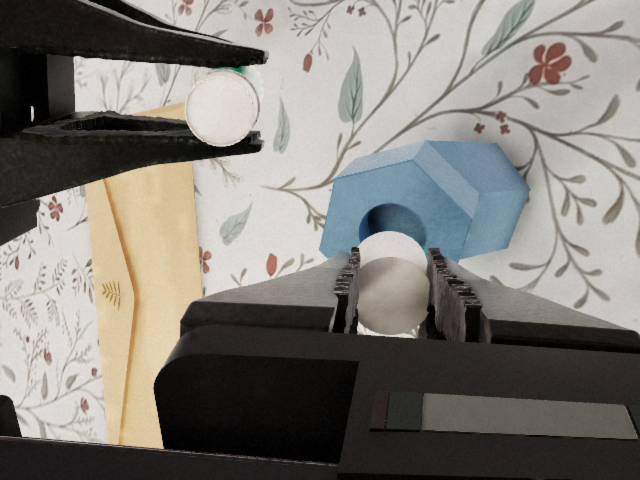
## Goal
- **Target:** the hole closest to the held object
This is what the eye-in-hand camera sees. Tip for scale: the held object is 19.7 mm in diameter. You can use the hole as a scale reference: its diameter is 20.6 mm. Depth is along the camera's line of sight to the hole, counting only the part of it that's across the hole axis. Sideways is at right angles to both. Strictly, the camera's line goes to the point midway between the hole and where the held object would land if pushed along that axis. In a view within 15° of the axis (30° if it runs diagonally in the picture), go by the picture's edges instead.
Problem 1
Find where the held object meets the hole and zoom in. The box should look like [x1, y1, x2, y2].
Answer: [320, 120, 520, 320]
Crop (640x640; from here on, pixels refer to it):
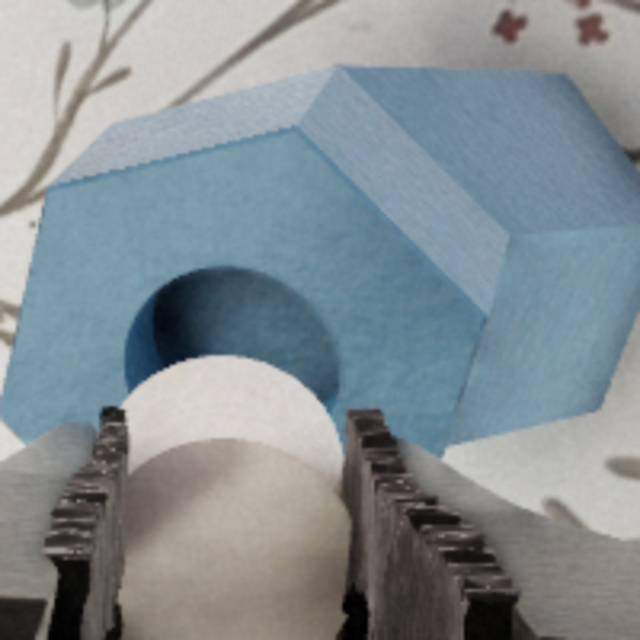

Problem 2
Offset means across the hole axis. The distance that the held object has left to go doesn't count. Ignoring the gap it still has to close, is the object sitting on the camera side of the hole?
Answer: Yes

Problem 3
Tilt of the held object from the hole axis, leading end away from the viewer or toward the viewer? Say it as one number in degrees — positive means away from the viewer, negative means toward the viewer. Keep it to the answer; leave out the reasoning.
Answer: 8

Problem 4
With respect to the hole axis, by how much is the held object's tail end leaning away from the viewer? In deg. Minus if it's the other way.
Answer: -8

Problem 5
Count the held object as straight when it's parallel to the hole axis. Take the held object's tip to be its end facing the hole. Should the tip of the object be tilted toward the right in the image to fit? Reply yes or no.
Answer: yes

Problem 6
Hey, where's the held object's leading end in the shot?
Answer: (221, 471)

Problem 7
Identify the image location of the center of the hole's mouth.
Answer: (230, 370)

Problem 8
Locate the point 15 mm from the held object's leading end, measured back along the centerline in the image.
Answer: (223, 538)

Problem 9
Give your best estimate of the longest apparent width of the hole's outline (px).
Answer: 219 px

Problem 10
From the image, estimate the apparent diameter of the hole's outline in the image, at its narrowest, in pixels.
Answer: 200 px

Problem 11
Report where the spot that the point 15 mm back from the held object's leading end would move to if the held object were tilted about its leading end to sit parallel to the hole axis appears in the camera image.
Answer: (182, 548)

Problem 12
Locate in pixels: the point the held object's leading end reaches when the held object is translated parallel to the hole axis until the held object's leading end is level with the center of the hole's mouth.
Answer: (280, 355)
